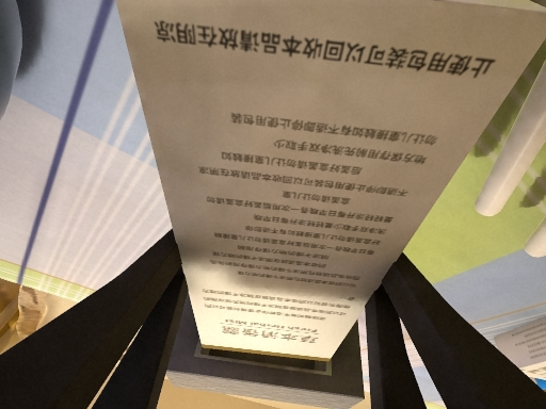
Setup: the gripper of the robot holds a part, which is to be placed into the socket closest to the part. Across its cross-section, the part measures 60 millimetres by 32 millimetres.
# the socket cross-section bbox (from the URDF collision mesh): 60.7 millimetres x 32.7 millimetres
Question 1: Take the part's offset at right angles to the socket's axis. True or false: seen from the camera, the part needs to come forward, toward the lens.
True
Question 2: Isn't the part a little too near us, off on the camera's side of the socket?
No
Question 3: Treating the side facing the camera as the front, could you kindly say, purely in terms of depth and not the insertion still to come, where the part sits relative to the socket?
Behind it
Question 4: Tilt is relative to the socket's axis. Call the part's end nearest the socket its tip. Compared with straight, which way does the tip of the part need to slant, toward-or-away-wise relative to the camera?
Away from the camera
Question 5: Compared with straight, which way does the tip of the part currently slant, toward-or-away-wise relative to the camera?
Toward the camera
